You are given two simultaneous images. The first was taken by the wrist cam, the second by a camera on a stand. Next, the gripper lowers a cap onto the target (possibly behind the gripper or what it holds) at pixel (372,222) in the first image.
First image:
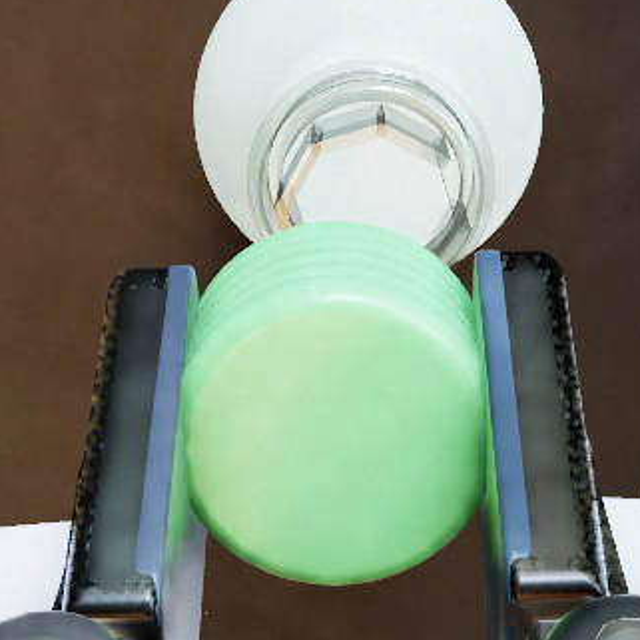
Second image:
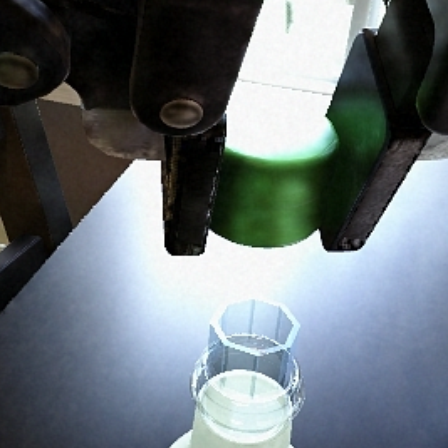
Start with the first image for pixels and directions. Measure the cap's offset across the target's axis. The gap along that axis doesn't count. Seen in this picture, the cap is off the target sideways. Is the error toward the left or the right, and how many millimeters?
Toward the left, 3 mm

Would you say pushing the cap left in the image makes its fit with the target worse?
Yes

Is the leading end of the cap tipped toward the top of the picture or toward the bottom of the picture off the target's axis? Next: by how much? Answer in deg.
5.6° up

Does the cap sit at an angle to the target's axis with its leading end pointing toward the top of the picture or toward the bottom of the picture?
up

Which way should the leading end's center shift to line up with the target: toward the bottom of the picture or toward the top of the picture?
up
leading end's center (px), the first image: x=336, y=358
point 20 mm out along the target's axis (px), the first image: x=374, y=269
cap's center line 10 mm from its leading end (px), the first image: x=335, y=406
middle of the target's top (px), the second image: x=255, y=323
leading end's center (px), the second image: x=258, y=207
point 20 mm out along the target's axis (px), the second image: x=264, y=252
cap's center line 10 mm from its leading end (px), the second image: x=264, y=163
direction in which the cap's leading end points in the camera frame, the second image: [-0.09, 0.77, 0.63]
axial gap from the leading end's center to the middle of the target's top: 34 mm
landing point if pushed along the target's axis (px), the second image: x=243, y=337
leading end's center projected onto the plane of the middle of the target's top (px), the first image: x=340, y=262

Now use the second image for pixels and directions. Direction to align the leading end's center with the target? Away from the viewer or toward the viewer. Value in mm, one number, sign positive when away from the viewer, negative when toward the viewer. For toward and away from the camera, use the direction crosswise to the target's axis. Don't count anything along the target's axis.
5

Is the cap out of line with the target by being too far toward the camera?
Yes

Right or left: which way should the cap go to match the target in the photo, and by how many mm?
Right, 2 mm

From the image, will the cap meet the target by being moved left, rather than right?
No
